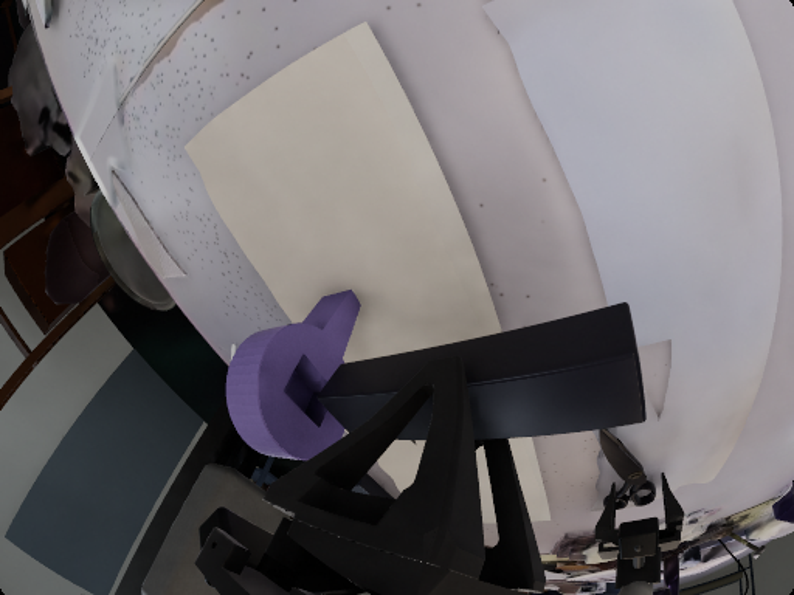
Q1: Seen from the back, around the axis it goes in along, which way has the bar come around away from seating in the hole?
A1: Clockwise
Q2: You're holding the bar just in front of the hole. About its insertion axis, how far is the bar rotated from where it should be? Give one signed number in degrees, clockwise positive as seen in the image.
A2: +7°
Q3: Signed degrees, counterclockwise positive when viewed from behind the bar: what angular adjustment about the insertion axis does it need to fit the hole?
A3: +7
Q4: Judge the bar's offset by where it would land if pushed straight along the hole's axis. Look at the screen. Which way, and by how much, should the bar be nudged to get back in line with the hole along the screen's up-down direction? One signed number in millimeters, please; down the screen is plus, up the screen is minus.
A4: -7 mm
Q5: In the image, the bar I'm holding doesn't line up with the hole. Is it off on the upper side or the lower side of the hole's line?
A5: lower
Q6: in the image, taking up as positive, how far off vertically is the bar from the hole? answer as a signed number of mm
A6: -7 mm
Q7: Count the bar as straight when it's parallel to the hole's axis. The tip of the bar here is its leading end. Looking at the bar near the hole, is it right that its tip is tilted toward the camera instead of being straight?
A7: No
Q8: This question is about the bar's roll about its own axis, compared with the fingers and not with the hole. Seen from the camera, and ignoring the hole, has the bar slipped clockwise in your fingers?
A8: Yes
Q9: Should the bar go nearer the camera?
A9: Yes
